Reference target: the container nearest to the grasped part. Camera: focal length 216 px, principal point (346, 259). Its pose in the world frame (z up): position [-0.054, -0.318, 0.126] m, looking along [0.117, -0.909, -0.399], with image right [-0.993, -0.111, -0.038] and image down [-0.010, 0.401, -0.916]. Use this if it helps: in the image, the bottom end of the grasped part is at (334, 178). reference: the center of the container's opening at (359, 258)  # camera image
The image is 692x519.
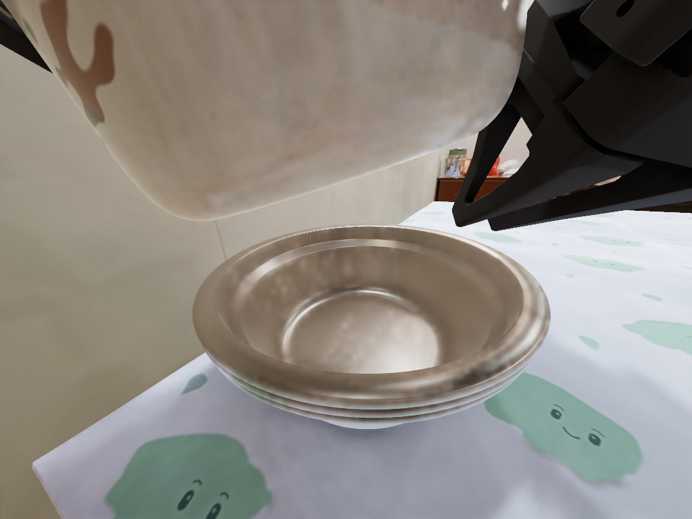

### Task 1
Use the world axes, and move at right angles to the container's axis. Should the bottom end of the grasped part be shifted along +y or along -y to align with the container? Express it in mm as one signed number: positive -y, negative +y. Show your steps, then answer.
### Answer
Move right ≈ 12.6 mm, along [-0.99, -0.11, 0.00]
Move farther from the camera ≈ 9.0 mm, along [0.11, -0.99, 0.00]
y: 12.6 × -0.11 + 9.0 × -0.99 = -10.3 mm
So: 10.3
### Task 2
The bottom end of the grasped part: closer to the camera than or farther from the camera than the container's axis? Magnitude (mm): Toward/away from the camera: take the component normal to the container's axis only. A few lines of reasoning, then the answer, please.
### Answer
Lower end at (334, 178), container at (359, 258)
Gap along the axis ≈ 48.9 mm
Pushed straight in, it lands at (339, 265)
Its miss has a component of 6.0 px closer to the camera
Scale that way ≈ 0.66 px/mm
Offset = 6.0 / 0.66 = 9.1 mm
So: 9.1 mm closer
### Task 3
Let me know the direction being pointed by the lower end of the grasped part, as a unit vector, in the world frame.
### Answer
[-0.25, -0.03, -0.97]
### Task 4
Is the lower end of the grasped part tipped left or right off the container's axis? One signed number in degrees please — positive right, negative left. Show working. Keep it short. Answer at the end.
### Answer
Lower end at (334, 178)
50 mm back along its center line: (298, 56)
If it were straight, that would be at (327, 49)
The difference has a component of 29.6 px left
At about 2.39 px/mm, that's 29.6 / 2.39 = 12.4 mm
Its back end leans asin(12.4 / 50) = 14° that way, so its lower end points right
So: 14
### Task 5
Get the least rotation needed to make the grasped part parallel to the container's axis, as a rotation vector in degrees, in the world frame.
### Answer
[2, -14, 0]
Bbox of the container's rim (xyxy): [211, 225, 522, 372]
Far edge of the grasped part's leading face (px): (338, 173)
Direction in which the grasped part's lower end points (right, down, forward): [0.28, 0.88, 0.38]
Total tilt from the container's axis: 14 degrees
